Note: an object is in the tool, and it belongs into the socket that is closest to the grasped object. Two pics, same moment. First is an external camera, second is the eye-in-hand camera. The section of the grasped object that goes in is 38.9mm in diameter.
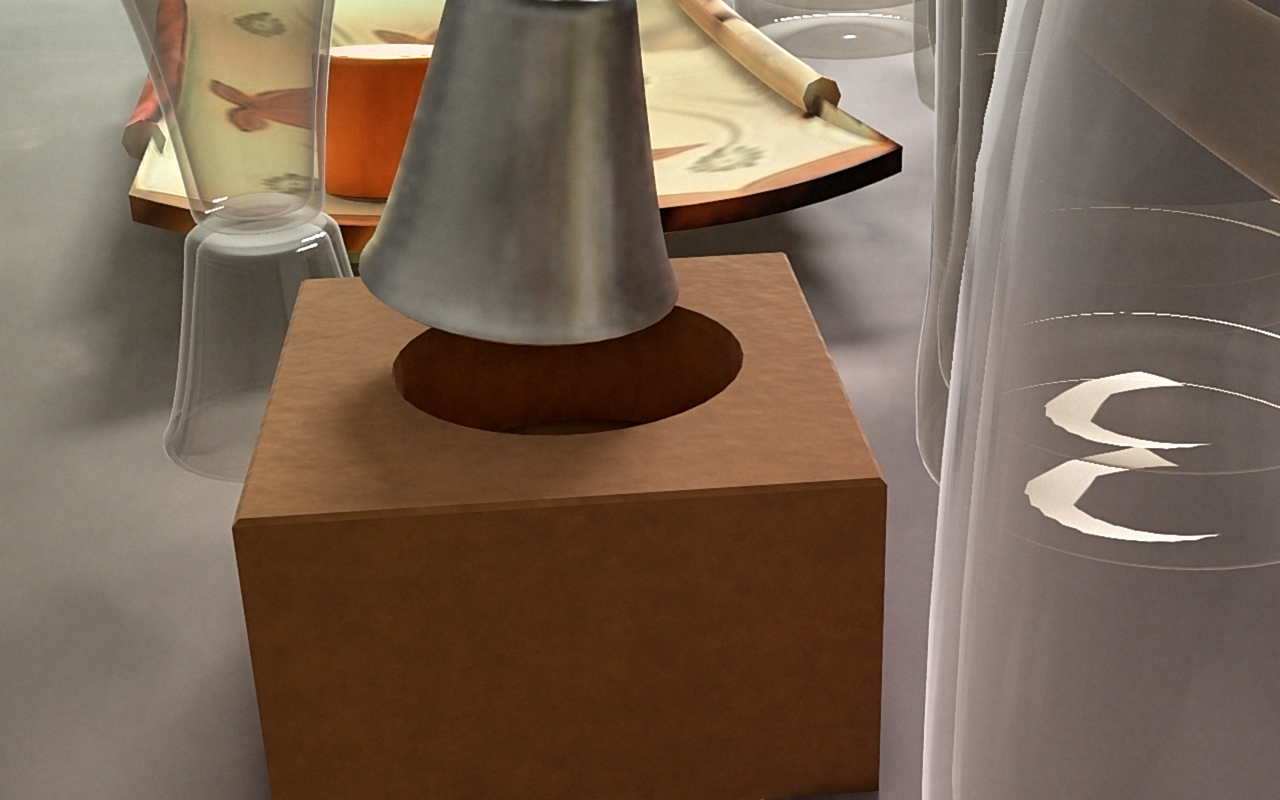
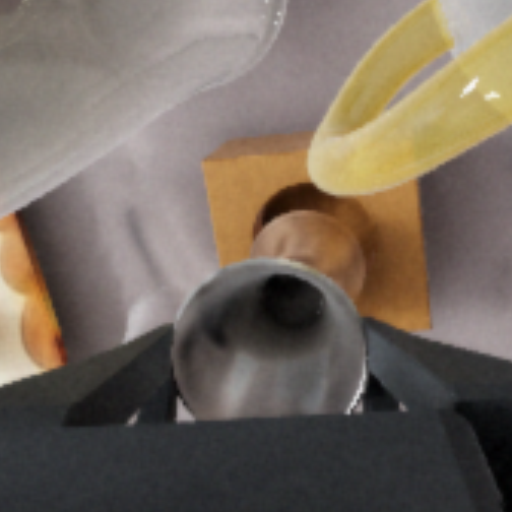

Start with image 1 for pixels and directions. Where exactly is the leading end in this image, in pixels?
[519, 278]
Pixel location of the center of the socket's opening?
[567, 358]
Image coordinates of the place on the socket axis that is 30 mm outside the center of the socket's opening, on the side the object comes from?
[554, 122]
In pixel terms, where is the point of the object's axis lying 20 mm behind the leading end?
[533, 122]
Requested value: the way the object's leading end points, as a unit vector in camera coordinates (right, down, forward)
[-0.11, 0.88, 0.46]
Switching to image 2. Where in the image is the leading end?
[306, 268]
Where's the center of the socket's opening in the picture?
[313, 242]
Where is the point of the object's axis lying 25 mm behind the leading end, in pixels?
[298, 286]
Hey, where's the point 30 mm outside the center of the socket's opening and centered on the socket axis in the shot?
[302, 274]
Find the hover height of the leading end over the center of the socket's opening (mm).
10
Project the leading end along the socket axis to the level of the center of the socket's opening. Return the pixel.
[310, 257]
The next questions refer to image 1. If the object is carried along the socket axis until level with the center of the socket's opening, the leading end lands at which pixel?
[525, 355]
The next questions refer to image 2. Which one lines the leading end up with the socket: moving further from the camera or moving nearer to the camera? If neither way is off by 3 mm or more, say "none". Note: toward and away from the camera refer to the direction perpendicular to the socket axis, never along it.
Nearer
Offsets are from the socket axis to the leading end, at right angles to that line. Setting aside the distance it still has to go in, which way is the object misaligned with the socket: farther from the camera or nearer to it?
Farther
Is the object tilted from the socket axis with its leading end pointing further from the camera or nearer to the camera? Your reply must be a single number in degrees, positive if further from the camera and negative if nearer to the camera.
8
